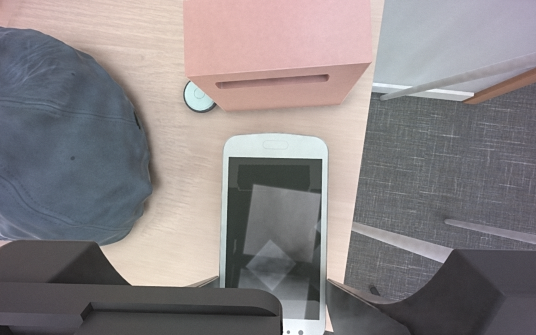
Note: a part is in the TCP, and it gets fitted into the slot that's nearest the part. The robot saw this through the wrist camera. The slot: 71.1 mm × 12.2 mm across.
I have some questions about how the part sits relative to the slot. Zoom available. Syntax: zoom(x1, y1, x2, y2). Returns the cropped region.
zoom(100, 0, 410, 310)
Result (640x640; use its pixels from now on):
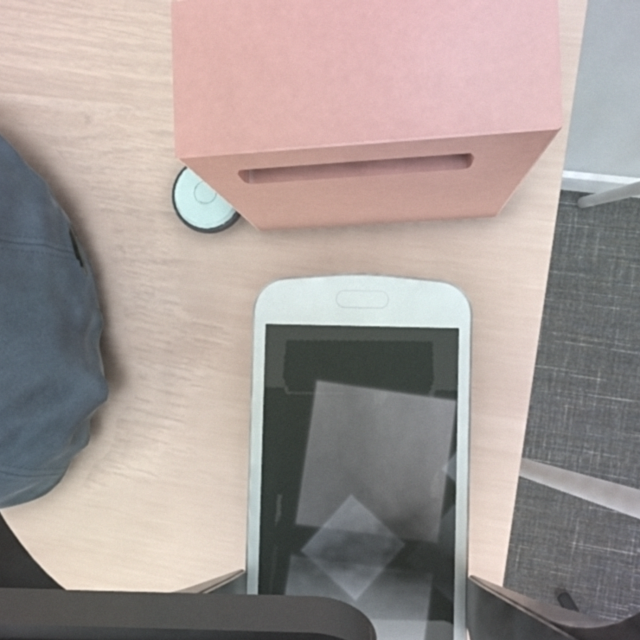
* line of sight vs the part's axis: 80°

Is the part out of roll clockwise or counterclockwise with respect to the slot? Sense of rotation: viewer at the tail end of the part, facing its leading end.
clockwise

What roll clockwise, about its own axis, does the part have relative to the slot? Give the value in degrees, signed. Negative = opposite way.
+4
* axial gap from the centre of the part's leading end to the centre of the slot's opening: 31.1 mm

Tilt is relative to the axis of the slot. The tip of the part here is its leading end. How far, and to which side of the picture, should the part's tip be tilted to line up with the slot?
3° to the left

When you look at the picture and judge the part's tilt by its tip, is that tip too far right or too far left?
The tip is too far right.
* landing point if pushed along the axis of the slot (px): (360,173)

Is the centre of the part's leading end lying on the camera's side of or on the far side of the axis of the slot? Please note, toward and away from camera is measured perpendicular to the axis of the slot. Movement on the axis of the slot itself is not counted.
far side

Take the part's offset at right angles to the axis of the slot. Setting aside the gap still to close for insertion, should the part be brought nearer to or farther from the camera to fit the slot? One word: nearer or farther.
nearer
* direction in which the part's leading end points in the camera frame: [0.02, -1.00, 0.03]
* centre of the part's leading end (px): (363,273)

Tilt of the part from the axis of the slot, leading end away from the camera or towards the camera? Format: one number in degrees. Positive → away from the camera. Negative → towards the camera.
+1

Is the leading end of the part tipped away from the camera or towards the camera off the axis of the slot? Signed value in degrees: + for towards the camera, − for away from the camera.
-1
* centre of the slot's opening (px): (353,169)
